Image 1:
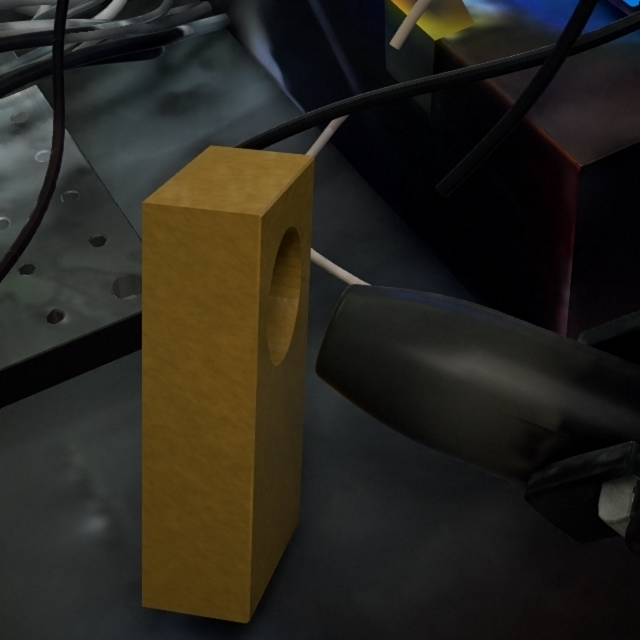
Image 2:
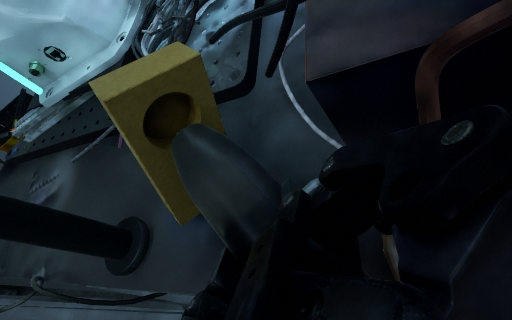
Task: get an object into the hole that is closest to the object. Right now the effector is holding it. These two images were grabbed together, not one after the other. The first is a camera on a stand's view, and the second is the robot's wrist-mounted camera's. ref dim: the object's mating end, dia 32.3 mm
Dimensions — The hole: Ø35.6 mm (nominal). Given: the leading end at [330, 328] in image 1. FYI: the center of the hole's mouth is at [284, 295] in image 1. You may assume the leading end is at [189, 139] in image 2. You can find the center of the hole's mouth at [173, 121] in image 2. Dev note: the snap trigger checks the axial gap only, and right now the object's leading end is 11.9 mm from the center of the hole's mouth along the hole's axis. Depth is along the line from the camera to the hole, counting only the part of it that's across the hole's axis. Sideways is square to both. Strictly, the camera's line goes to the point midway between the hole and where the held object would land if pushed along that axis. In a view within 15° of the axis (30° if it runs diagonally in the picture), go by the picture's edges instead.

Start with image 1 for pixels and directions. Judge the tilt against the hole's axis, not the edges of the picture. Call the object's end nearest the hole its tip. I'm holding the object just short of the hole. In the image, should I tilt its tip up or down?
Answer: Down

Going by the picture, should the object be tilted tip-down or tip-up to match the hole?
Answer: tip-down

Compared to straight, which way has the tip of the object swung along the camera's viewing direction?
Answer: Toward the camera

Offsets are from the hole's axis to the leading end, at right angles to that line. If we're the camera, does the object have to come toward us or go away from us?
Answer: toward us

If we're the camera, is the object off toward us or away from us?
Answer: away from us
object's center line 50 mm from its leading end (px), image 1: [514, 400]
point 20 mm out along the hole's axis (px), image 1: [362, 305]
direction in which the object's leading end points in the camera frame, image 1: [-0.93, -0.36, 0.09]
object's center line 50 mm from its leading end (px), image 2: [242, 201]
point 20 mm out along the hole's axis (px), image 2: [189, 136]
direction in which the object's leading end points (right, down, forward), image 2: [-0.63, -0.65, 0.44]
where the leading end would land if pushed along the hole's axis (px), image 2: [180, 131]
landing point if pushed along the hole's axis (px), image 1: [285, 322]
